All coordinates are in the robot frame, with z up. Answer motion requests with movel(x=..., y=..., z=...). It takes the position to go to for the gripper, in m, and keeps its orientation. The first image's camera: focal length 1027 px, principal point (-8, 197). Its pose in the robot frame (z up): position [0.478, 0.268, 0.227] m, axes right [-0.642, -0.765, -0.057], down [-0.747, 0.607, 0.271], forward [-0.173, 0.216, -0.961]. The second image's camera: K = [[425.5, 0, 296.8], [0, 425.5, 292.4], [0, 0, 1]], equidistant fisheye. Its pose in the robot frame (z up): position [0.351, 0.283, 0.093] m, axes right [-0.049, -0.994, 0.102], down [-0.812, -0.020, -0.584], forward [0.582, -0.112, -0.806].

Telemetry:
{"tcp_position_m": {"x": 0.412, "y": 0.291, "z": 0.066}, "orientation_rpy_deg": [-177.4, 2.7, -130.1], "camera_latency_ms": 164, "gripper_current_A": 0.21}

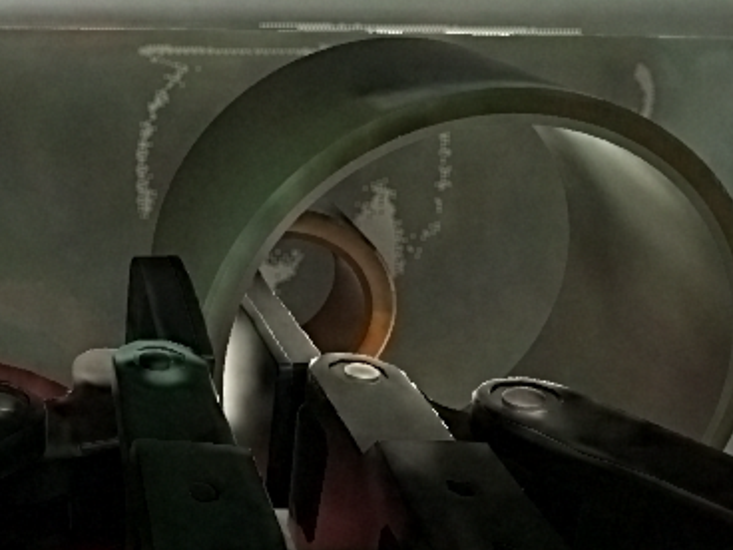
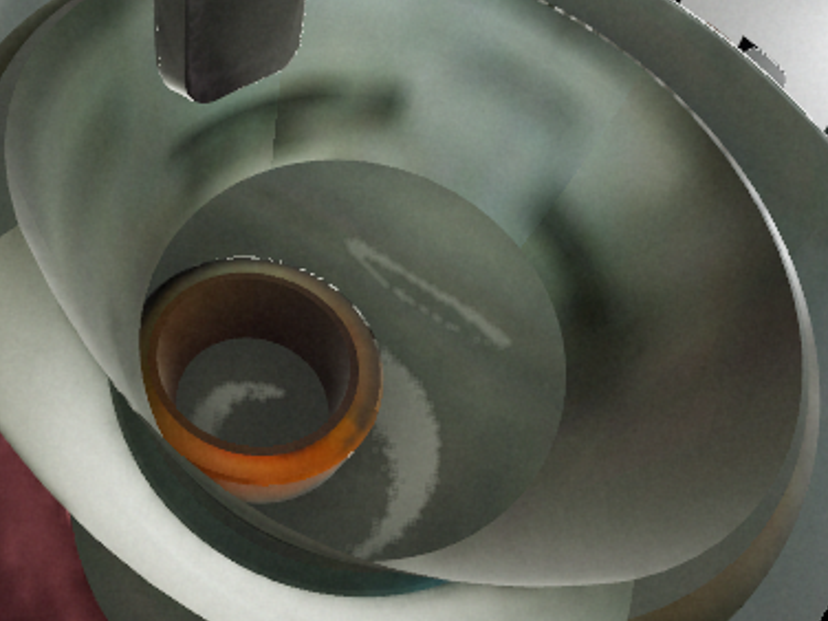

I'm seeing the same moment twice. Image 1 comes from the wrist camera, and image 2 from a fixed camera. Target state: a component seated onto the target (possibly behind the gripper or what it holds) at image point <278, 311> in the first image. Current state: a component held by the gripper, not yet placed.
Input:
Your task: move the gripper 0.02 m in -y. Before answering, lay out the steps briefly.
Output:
Now at {"x": 0.412, "y": 0.291, "z": 0.066}
Move by {"x": 0.000, "y": -0.020, "z": 0.000}
x: 0.412 + 0.000 = 0.412
y: 0.291 - 0.020 = 0.271
z: 0.066 + 0.000 = 0.066
So: movel(x=0.412, y=0.271, z=0.066)
